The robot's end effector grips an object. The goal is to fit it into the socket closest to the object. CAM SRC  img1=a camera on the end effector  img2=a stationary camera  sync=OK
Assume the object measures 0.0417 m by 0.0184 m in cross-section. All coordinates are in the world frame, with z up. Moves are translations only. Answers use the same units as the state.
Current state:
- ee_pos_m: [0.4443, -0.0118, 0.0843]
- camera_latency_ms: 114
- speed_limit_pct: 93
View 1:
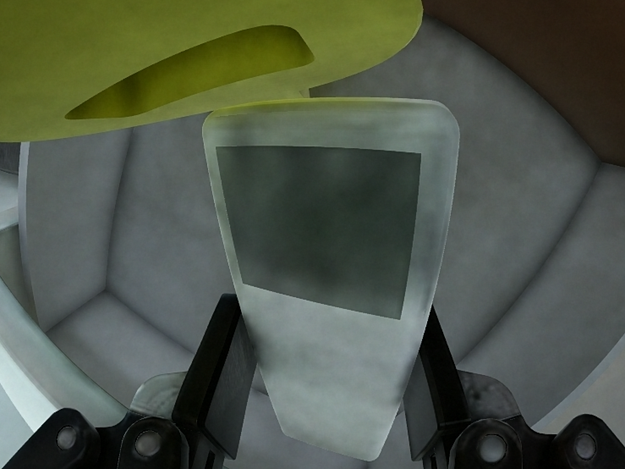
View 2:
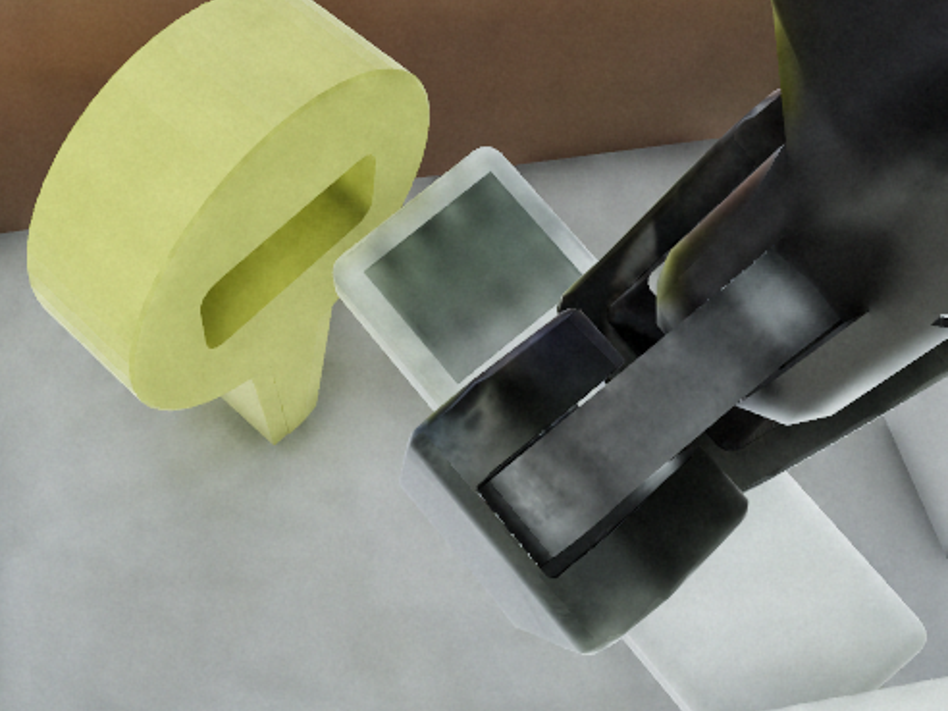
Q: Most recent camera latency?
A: 114 ms
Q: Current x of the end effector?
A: 0.4443 m
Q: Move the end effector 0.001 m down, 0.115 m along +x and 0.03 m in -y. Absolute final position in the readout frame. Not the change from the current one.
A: [0.5593, -0.0418, 0.0833]
